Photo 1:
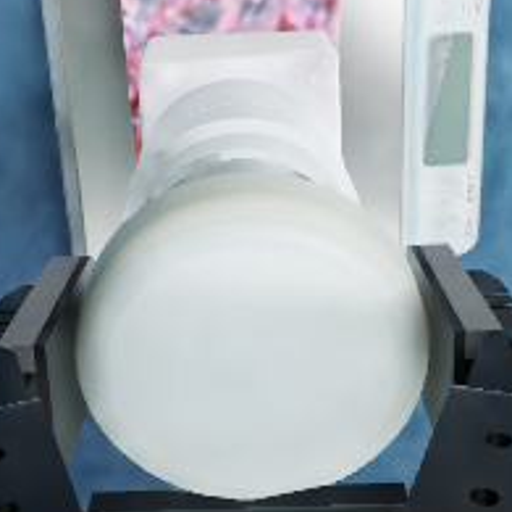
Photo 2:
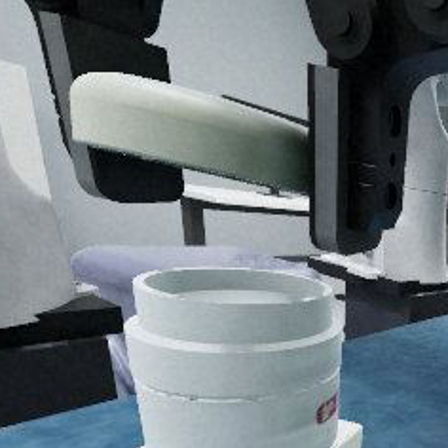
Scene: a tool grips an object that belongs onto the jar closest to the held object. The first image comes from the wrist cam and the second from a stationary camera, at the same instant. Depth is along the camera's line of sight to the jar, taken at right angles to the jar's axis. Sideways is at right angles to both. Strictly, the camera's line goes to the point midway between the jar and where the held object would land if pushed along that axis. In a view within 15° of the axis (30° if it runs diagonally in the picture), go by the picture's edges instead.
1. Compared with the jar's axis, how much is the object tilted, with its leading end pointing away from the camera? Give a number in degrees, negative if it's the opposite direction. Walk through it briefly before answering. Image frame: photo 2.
If it were straight, the object would be seen about 89° from end-on
It's seen about 91° from end-on
Its back end leans 91 - 89 = 2° away from the camera, so its leading end points toward the camera
Final answer: -2

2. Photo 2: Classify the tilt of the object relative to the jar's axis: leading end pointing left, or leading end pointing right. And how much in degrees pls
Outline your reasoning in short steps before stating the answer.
Leading end at [234, 179]
10 mm back along its center line: [236, 135]
If it were straight, that would be at [232, 134]
The difference has a component of 4.2 px right
At about 5.1 px/mm, that's 4.2 / 5.1 = 0.8 mm
Its back end leans asin(0.8 / 10) = 5° that way, so its leading end points left
Final answer: 5° left
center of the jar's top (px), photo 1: [244, 257]
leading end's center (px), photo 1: [251, 323]
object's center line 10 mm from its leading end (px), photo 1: [252, 359]
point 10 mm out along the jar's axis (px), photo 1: [246, 280]
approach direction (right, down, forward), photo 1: [-0.04, -0.34, 0.94]
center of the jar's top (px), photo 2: [243, 283]
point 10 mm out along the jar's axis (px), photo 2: [240, 245]
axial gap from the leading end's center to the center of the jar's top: 26.2 mm
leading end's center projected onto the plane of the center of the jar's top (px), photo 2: [241, 283]
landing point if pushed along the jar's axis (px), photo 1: [246, 256]

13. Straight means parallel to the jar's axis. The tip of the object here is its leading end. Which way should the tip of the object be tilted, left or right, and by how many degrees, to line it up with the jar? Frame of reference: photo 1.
Left, 2 degrees
